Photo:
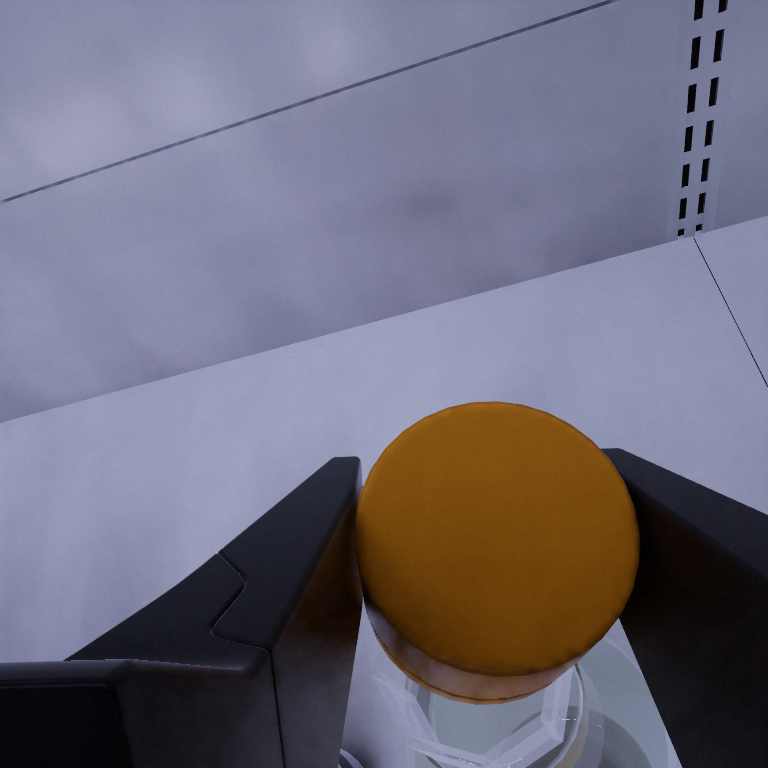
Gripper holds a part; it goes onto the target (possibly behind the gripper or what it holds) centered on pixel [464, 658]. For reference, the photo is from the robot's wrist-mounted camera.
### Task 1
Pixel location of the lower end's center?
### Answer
(478, 580)
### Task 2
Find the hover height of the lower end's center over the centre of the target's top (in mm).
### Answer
5.1
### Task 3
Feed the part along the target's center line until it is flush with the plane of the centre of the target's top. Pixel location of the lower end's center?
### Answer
(484, 590)
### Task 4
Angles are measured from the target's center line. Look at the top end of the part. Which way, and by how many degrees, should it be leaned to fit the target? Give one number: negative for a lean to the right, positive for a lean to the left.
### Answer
+14°
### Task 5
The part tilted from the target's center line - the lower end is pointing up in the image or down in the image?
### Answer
up
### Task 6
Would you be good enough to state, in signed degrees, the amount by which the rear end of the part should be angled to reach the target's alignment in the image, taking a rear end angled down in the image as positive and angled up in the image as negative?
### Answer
-4°
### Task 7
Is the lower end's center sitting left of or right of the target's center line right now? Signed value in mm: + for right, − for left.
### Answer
3.7
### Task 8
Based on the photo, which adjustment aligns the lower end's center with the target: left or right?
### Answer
left
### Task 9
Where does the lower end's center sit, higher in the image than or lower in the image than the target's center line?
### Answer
higher
